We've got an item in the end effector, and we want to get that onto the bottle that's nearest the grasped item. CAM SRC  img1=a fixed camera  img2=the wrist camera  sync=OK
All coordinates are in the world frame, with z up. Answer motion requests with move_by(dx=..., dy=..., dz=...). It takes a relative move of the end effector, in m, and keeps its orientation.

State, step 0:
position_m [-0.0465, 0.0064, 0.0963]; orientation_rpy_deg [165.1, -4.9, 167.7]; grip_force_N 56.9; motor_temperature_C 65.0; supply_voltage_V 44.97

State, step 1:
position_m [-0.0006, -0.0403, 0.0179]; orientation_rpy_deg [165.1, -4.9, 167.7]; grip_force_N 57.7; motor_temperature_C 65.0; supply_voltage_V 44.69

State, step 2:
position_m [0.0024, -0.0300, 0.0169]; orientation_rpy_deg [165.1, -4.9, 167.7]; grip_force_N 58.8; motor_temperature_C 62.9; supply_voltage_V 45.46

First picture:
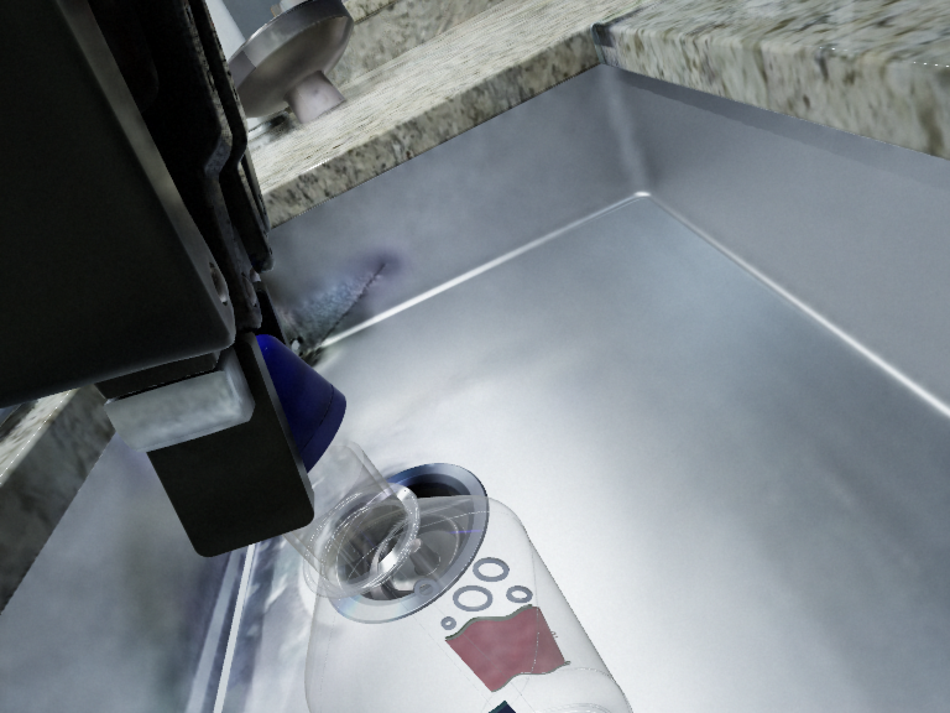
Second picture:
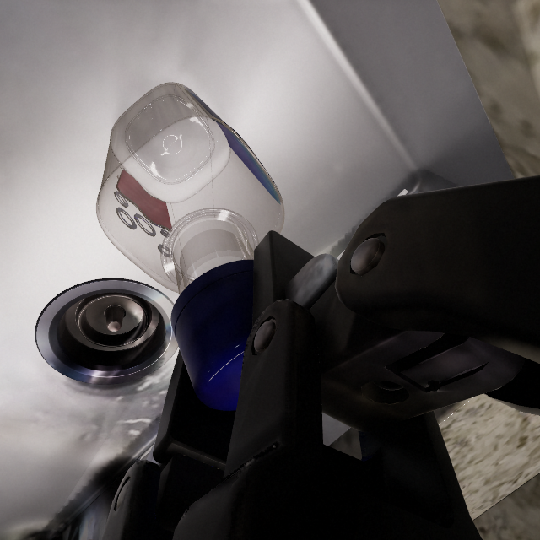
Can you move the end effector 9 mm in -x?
move_by(dx=-0.0090, dy=0.0000, dz=0.0000)
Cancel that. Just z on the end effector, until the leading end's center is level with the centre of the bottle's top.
move_by(dx=0.0000, dy=0.0000, dz=-0.0107)
